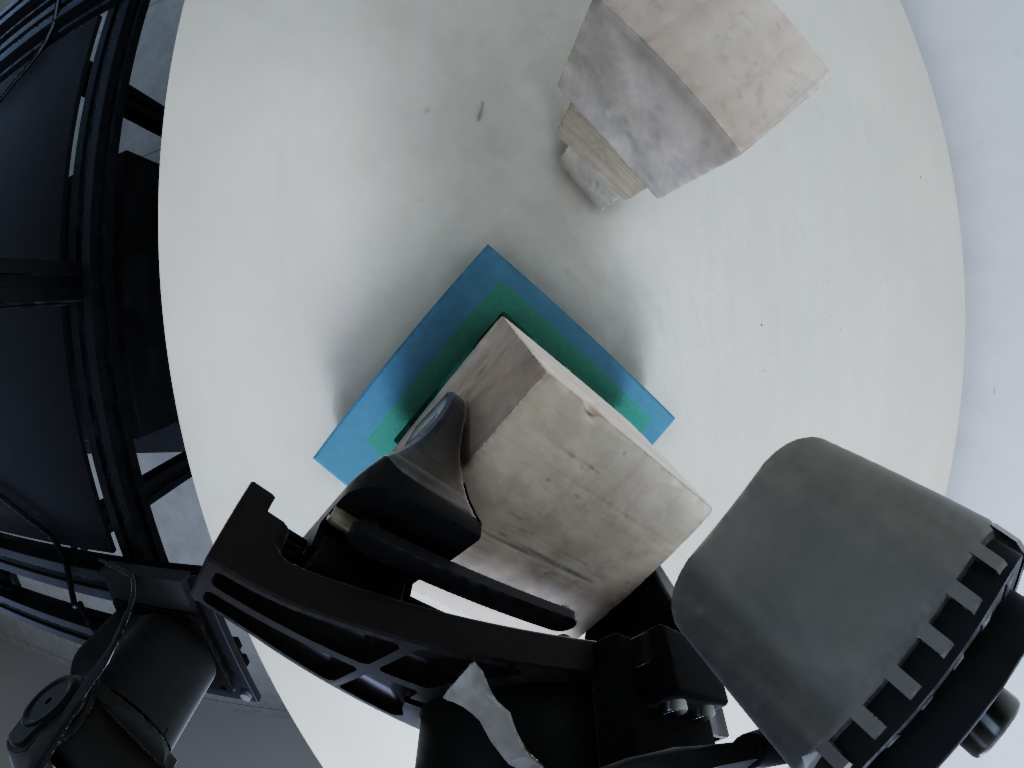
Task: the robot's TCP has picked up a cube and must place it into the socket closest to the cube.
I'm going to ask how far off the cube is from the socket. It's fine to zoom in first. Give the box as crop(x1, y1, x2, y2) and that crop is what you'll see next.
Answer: crop(220, 240, 630, 650)
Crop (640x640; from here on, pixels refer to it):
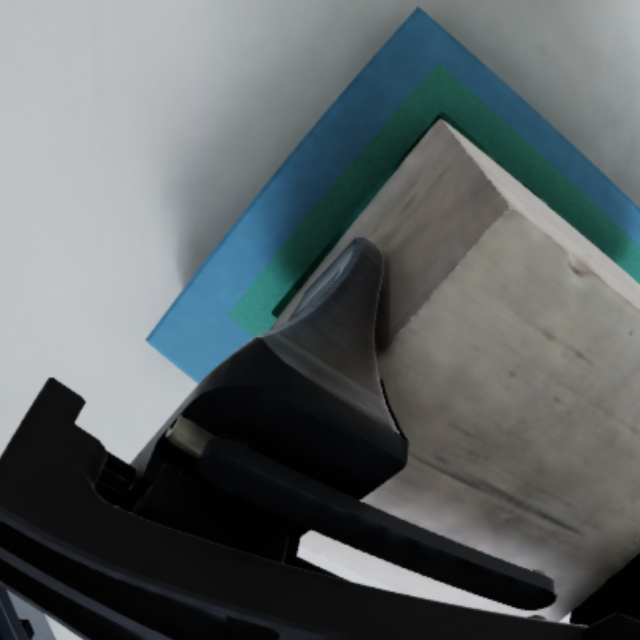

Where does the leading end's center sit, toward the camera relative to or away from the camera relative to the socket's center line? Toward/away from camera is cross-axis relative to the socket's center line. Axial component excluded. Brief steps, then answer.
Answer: Leading end at (457, 306), socket at (456, 299)
Gap along the axis ≈ 10.0 mm
Pushed straight in, it lands at (454, 297)
Its miss has a component of 3.3 px toward the camera
Scale that way ≈ 3.15 px/mm
Offset = 3.3 / 3.15 = 1.0 mm
Answer: toward

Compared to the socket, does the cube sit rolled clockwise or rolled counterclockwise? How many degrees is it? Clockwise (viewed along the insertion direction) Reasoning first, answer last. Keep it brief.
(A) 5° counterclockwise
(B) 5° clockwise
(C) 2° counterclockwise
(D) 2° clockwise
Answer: Across its leading end, its midline runs from (375, 399) to (545, 204)
Matched to the socket, that would run from (371, 396) to (549, 207)
So it's rolled about 2° counterclockwise
Answer: C

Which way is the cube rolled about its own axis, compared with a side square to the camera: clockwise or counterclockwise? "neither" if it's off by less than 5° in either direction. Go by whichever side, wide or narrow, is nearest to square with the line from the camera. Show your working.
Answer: Across its leading end, its midline runs from (375, 399) to (545, 204)
Square to the camera, that would run from (333, 353) to (581, 257)
So it's rolled about 30° counterclockwise
Answer: counterclockwise

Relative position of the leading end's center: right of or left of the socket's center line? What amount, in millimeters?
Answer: left, 0.4 mm

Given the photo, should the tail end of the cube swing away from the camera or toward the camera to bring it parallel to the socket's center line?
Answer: toward

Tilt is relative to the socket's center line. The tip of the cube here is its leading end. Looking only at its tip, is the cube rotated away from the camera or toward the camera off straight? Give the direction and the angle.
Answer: Toward the camera, 10°

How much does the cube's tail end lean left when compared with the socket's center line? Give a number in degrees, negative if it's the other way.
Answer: -1
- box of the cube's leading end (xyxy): [266, 116, 636, 456]
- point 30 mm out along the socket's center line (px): (467, 330)
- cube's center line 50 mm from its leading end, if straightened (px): (479, 367)
